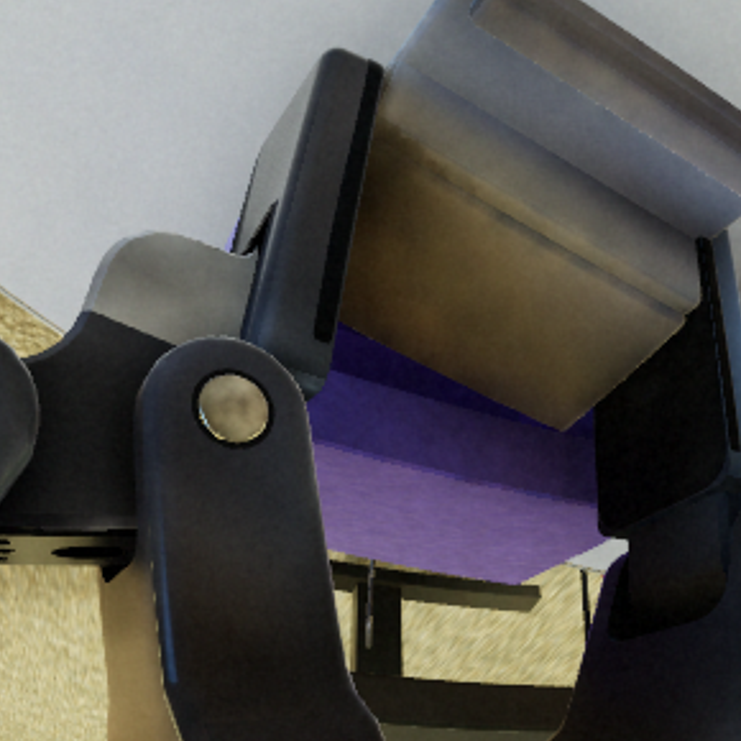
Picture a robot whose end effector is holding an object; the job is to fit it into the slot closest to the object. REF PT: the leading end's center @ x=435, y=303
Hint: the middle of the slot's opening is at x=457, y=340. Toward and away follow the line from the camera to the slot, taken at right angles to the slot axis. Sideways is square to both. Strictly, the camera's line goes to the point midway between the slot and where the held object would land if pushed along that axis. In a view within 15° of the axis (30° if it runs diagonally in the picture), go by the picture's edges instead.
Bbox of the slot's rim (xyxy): [293, 230, 596, 440]
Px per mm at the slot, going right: 7.4
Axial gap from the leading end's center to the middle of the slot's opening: 7 mm
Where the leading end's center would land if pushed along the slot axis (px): x=413, y=328
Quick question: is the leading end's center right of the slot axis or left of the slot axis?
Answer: Left
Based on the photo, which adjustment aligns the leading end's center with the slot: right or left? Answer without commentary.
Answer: Right
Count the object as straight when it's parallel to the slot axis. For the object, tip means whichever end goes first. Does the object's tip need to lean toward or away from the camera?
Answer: It needs to lean toward the camera.
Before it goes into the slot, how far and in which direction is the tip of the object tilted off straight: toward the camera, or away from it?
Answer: 2° away from the camera
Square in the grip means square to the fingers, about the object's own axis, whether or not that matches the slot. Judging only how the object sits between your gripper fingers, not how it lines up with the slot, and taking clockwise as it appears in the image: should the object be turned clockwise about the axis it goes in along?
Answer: No
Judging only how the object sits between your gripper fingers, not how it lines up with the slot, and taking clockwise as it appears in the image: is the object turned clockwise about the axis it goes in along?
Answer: Yes
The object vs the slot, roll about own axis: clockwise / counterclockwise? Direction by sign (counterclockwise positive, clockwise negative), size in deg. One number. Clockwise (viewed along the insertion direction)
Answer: -9
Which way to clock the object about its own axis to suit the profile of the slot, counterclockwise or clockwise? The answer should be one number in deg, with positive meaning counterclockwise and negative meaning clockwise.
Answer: 9
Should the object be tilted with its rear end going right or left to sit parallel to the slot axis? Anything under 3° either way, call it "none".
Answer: Left
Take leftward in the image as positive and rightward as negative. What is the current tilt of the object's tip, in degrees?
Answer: 5°
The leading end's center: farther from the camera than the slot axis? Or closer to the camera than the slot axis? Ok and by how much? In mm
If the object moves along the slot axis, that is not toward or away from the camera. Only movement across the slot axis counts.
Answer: Closer, 4 mm
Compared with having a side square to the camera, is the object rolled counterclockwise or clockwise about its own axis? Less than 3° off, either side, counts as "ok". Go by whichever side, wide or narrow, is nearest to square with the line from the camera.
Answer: Counterclockwise
